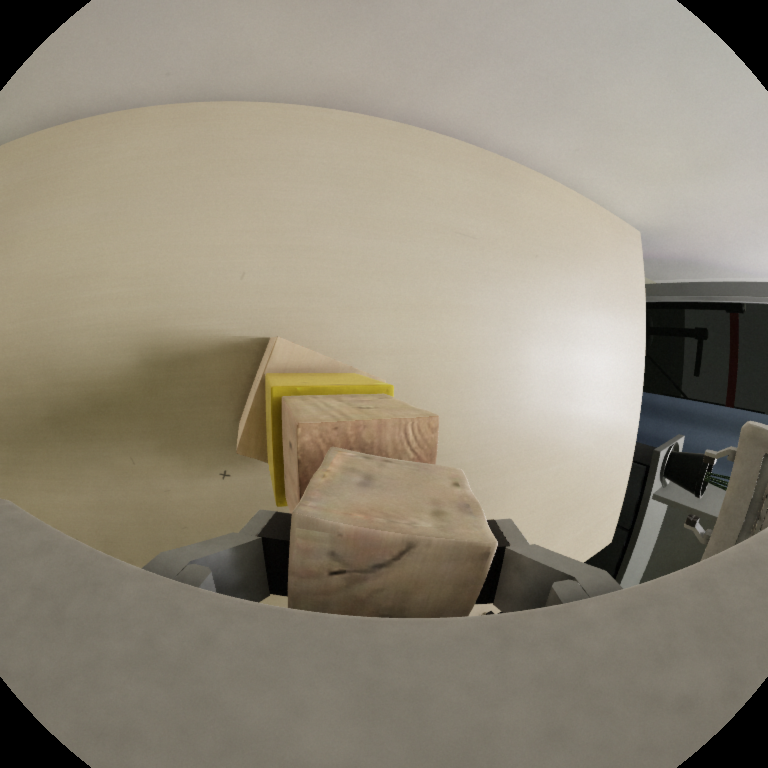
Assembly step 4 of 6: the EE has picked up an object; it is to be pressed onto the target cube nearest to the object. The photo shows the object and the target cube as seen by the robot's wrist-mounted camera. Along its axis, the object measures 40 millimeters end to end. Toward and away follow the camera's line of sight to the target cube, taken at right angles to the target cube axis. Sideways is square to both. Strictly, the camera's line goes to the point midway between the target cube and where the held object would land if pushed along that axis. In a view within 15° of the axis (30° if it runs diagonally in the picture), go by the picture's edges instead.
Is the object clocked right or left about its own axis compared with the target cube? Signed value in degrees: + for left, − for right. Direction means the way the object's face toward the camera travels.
-8
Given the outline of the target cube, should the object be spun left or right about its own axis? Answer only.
left
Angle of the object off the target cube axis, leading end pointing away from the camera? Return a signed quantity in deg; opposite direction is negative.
15
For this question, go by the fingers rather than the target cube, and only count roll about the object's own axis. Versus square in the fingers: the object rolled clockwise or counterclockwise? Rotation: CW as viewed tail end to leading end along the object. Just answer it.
clockwise
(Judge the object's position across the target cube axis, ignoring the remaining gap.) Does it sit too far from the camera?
Yes.
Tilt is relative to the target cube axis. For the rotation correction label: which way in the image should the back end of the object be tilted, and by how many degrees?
Right, 20°
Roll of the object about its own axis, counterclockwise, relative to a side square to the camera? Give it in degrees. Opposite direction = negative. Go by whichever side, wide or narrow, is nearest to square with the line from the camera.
-7
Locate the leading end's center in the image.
x=385, y=515
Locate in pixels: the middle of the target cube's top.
x=372, y=489
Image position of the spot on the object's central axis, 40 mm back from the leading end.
x=380, y=606
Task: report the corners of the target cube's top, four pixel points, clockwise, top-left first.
x=295, y=421, x=440, y=414, x=429, y=536, x=303, y=559
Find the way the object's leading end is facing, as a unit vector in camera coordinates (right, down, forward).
[0.03, -0.13, 0.99]
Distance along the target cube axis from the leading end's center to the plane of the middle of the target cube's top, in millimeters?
11.8 mm
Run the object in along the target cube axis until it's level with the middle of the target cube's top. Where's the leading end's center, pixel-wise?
x=372, y=499
